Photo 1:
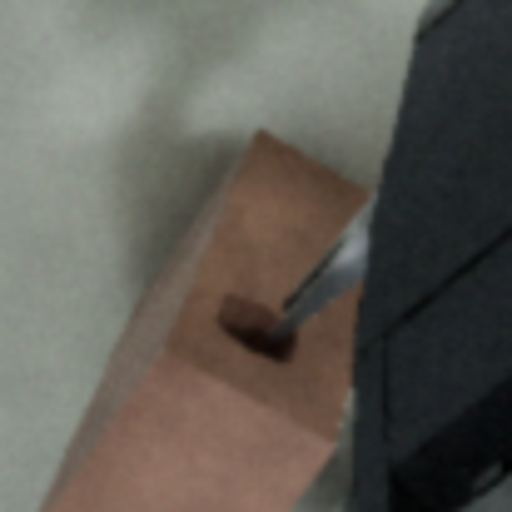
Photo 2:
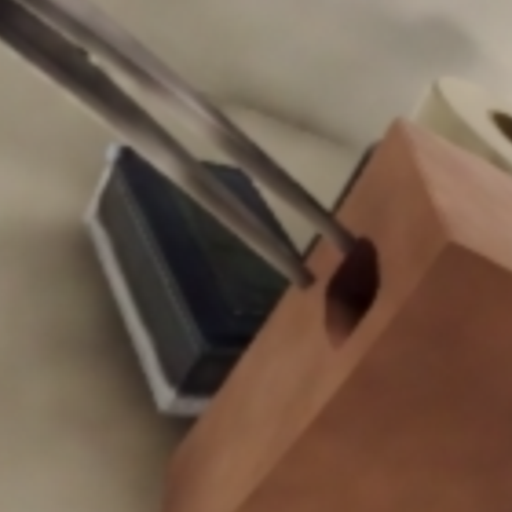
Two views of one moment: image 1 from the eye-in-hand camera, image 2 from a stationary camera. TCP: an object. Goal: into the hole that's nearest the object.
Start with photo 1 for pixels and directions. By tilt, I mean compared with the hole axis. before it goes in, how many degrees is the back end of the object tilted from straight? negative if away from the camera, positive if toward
+14.9°
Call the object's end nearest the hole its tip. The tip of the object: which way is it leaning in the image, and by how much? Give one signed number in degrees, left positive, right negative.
9.4°
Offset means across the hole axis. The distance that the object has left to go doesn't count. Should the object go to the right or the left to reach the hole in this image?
The left
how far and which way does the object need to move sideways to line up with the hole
1.6 mm left
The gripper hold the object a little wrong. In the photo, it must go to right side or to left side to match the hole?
Left side
